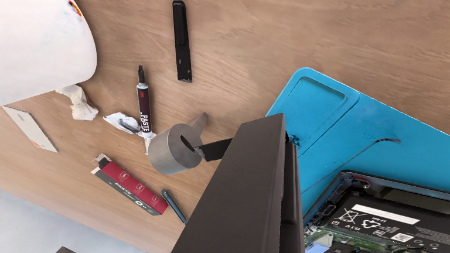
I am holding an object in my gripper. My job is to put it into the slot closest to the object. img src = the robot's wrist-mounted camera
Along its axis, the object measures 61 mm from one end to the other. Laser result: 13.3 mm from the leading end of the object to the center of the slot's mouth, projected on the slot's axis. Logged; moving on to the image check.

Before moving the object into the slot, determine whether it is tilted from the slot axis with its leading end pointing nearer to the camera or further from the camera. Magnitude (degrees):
Further, 2°
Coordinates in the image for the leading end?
(199, 154)
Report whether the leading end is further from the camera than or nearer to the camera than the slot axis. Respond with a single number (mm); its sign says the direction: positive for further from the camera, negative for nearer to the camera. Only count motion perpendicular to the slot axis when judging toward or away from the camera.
-6.6
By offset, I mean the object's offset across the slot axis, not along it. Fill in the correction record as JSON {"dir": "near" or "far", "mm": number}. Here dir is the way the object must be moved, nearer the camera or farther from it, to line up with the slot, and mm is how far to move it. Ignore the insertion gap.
{"dir": "far", "mm": 6.6}
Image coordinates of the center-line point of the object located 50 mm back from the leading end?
(267, 140)
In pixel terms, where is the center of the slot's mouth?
(187, 144)
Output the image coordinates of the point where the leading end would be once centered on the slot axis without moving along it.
(199, 139)
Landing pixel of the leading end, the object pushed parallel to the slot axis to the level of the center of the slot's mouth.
(187, 159)
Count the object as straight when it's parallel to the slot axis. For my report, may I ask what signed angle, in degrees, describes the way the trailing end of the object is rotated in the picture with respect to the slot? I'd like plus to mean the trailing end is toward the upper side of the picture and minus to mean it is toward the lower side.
-6°
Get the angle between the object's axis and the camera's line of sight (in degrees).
48°
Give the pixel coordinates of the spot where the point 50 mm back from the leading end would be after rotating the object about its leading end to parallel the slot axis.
(264, 130)
